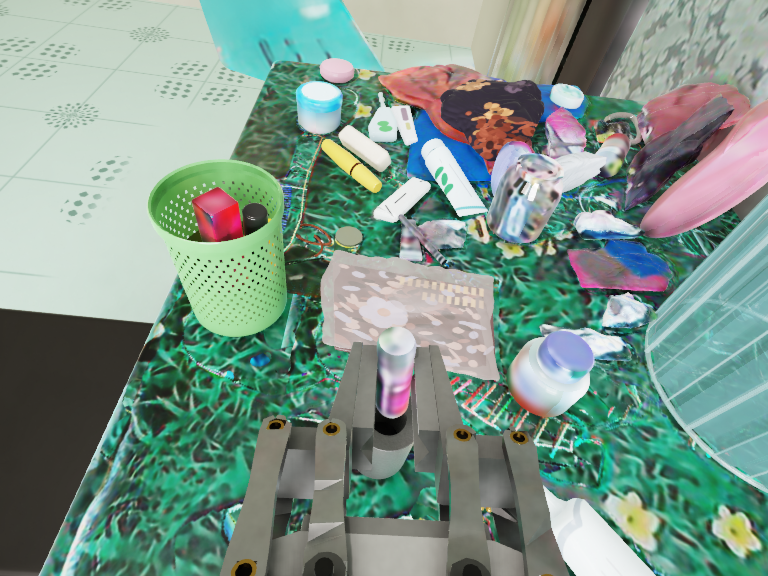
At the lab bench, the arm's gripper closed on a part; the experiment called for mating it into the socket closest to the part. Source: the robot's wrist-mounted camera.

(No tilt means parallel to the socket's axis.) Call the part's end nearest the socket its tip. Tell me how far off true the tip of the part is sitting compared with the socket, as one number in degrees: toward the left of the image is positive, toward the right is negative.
-6.4°

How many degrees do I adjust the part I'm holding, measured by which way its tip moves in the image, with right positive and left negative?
-6.4°

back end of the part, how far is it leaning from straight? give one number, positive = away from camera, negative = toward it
+3.0°

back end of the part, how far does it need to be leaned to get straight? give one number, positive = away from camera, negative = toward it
-3.0°
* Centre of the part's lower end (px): (391, 404)
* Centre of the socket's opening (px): (388, 416)
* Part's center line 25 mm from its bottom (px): (393, 380)
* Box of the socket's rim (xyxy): [369, 399, 406, 435]
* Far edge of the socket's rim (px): (393, 400)
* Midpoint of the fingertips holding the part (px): (394, 366)
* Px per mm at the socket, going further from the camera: 1.6
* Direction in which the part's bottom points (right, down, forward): [-0.03, 0.69, 0.72]
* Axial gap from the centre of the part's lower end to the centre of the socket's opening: 18.3 mm
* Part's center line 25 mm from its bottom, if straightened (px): (398, 384)
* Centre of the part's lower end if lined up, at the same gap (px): (392, 404)
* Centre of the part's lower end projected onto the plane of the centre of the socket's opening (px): (387, 417)
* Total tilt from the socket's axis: 7.1 degrees
